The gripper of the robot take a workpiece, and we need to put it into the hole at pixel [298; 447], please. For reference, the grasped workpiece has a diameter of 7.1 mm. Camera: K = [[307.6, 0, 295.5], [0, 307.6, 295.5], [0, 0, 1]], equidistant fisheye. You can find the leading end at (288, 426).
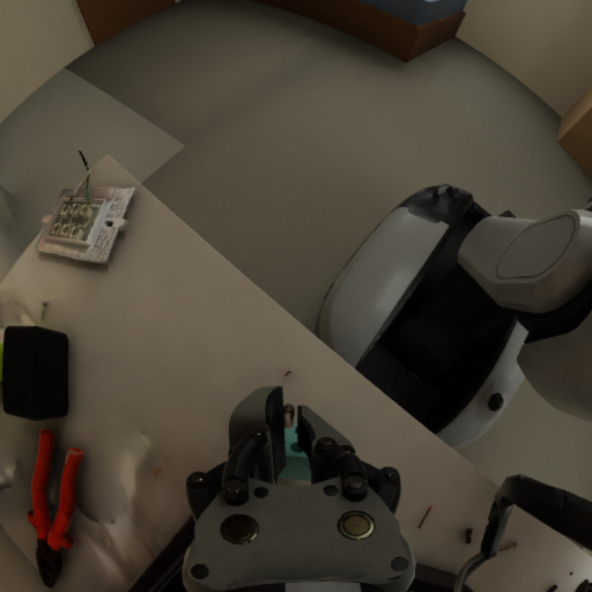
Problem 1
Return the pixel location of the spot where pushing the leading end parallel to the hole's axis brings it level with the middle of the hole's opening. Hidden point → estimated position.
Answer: (287, 446)

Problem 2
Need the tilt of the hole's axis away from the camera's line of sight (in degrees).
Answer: 47°

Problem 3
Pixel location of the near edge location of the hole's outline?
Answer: (298, 452)

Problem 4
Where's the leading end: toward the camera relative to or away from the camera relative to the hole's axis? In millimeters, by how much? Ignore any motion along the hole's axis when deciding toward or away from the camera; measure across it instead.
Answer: toward, 0.4 mm

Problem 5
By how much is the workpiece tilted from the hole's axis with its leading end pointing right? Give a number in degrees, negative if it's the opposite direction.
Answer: +3

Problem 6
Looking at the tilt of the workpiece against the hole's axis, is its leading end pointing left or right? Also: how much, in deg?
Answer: right, 3°

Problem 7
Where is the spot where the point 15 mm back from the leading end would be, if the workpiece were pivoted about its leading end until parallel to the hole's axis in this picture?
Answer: (289, 408)

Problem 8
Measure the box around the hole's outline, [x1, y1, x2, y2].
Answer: [290, 441, 306, 452]

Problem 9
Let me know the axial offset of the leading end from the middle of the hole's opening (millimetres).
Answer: 17.6 mm

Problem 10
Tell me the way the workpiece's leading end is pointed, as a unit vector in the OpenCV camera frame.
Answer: [0.01, 0.97, 0.25]

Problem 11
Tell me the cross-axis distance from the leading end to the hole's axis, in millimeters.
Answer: 7.0 mm
